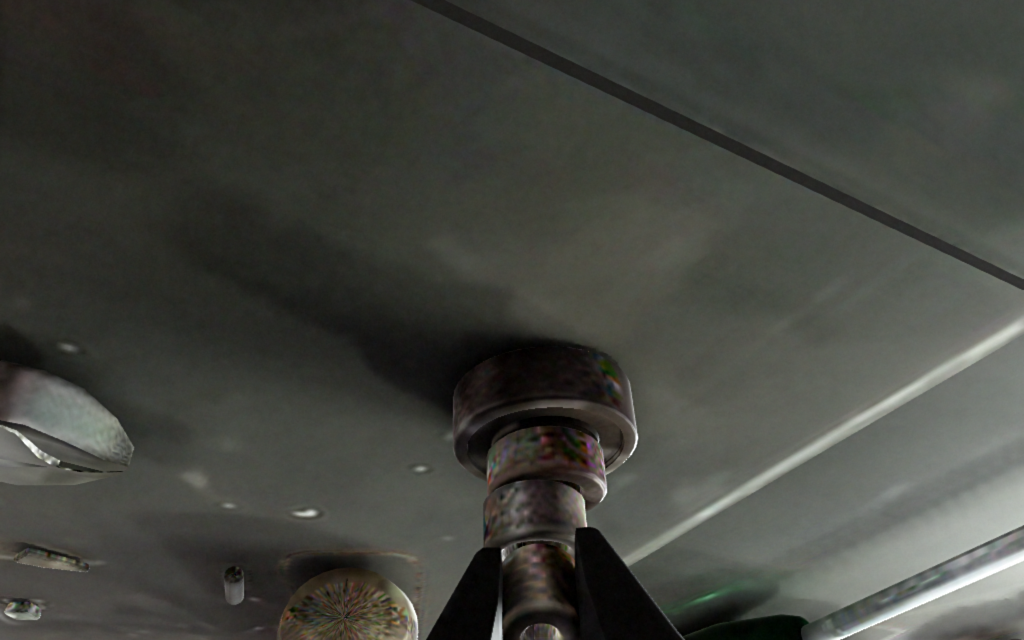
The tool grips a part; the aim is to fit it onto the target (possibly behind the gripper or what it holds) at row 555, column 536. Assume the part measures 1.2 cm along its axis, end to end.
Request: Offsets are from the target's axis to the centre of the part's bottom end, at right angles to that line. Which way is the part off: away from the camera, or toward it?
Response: toward
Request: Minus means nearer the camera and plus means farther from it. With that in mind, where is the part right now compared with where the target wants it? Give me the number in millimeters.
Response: -5 mm
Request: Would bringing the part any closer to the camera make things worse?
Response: Yes
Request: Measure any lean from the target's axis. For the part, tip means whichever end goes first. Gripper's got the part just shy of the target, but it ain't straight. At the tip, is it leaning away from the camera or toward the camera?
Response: Away
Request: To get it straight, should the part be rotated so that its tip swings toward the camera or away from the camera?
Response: Toward the camera
